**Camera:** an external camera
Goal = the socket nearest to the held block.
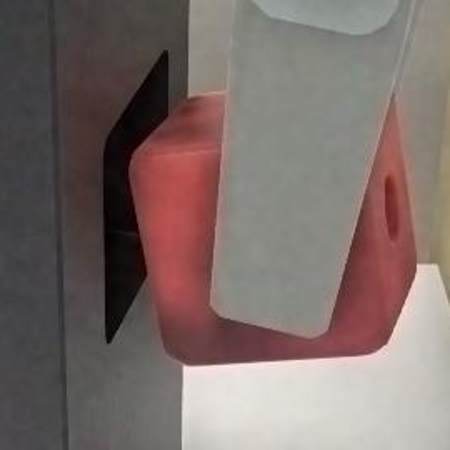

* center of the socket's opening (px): (137, 195)
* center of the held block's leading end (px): (171, 229)
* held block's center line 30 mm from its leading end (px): (370, 210)
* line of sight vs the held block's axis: 71.9°
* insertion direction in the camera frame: [-0.96, -0.16, 0.24]
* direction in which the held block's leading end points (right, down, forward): [-0.93, 0.05, 0.35]
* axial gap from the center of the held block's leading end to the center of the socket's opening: 5.5 mm
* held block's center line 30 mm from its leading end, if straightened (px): (371, 257)
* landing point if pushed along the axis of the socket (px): (136, 224)

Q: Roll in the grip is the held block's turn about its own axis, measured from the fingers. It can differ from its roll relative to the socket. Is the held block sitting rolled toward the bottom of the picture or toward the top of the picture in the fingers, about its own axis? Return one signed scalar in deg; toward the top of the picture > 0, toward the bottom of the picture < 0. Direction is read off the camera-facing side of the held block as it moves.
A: +8.2

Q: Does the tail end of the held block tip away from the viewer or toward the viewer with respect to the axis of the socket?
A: toward

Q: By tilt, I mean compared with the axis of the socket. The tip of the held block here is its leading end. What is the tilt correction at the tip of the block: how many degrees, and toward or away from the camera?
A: 5.6° toward the camera

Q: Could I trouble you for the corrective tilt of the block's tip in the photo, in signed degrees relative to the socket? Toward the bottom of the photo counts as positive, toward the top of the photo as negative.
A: -12.7°

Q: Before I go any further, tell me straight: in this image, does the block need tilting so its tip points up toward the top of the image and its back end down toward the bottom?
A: Yes

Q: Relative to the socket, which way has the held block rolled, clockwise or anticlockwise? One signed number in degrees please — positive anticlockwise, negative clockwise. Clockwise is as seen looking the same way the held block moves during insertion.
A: -9.7

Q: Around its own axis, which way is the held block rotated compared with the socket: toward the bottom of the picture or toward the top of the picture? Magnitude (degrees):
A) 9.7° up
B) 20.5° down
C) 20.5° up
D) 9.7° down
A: A

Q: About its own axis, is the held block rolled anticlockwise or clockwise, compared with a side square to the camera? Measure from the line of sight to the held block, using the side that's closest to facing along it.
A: anticlockwise

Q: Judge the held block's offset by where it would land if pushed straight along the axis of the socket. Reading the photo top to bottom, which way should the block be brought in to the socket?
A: Toward the top

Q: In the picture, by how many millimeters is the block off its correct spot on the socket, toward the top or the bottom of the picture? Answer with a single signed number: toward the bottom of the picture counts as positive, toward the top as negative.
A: +4.3 mm
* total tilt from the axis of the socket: 13.9°
